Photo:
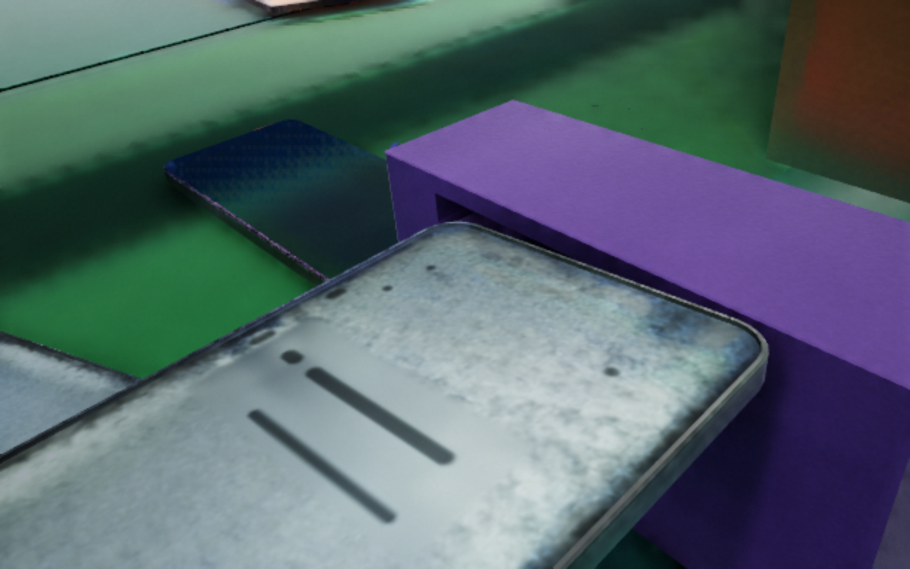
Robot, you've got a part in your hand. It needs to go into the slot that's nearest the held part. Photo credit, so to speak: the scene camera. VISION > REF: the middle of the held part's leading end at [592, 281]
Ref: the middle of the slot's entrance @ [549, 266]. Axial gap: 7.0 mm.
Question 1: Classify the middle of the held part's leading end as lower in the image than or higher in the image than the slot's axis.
lower

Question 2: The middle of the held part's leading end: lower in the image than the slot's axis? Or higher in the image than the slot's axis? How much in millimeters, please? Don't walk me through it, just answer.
7.2 mm lower

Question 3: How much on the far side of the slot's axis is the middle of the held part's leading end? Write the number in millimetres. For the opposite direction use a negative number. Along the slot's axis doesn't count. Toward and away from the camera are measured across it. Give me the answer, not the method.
-18.8

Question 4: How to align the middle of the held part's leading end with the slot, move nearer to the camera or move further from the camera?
further

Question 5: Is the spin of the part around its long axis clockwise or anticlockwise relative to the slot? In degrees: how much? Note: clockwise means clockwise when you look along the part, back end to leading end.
1° anticlockwise

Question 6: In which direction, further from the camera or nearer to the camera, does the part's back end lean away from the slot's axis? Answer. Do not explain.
nearer

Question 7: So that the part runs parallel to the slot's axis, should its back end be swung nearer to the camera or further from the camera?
further

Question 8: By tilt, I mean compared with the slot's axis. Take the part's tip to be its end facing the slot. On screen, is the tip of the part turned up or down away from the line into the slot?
up

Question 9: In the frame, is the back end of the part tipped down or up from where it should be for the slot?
down
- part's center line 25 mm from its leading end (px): [507, 341]
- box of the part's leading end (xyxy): [463, 219, 763, 357]
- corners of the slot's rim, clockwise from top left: [434, 192], [705, 321], [700, 363], [438, 227]
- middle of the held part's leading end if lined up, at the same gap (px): [526, 278]
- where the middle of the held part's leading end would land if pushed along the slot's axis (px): [615, 267]
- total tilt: 6°
